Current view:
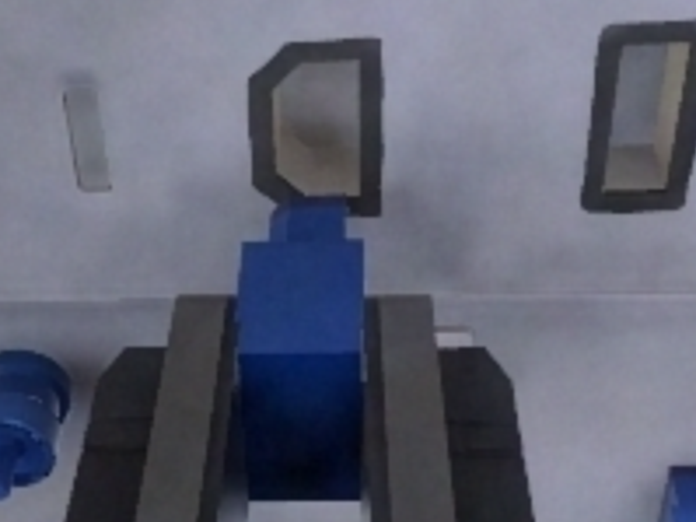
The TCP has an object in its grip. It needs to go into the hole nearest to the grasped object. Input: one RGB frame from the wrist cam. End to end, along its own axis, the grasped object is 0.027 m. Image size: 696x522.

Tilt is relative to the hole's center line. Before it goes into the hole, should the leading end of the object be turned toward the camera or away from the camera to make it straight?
away
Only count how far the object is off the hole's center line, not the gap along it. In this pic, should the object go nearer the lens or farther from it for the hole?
Nearer
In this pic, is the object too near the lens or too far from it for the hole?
Too far
